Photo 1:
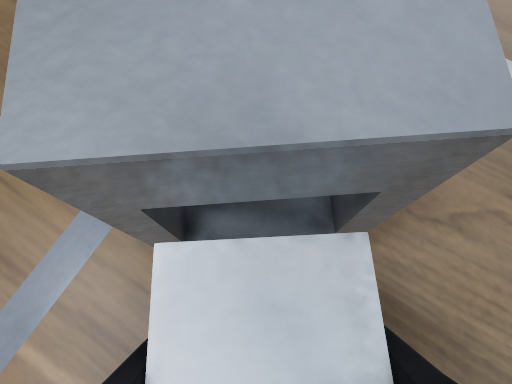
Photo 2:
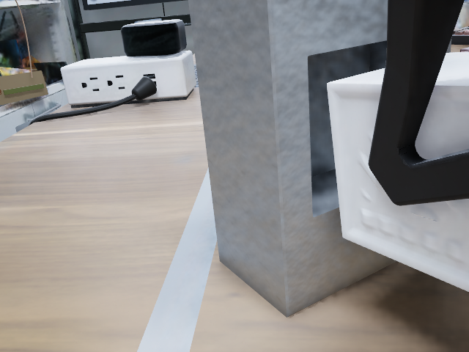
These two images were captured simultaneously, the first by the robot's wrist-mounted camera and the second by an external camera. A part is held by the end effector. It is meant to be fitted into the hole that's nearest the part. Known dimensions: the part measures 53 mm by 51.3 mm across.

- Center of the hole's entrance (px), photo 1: (260, 224)
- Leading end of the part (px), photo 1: (262, 257)
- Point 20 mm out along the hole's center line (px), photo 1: (265, 292)
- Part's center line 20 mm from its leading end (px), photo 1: (265, 326)
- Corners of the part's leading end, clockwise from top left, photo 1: (153, 240), (368, 229), (334, 268), (193, 276)
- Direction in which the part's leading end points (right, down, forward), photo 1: [-0.05, -0.92, 0.38]
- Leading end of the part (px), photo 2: (393, 142)
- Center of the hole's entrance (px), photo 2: (372, 123)
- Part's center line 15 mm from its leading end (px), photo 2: (430, 148)
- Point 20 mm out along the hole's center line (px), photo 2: (420, 134)
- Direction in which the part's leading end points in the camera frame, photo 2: [-0.49, -0.18, 0.85]
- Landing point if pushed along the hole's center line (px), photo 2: (371, 137)
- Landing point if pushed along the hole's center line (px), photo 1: (260, 227)
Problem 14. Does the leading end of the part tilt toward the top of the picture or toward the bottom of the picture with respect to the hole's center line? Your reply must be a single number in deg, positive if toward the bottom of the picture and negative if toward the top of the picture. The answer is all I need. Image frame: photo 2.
4.9
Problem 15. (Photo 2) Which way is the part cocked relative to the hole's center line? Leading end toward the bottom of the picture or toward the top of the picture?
Down
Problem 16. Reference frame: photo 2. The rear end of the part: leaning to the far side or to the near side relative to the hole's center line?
Near side
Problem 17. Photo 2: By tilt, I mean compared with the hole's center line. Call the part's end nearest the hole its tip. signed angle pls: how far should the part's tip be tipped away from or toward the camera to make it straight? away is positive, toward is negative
-3.7°
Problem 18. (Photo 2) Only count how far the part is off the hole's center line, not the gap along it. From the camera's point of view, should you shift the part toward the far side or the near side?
The near side
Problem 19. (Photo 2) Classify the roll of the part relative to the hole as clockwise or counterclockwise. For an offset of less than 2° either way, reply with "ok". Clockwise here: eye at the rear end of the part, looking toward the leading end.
ok
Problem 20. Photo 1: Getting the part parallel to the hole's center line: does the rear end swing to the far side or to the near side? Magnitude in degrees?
Far side, 6.0°
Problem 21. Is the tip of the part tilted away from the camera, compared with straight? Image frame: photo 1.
Yes
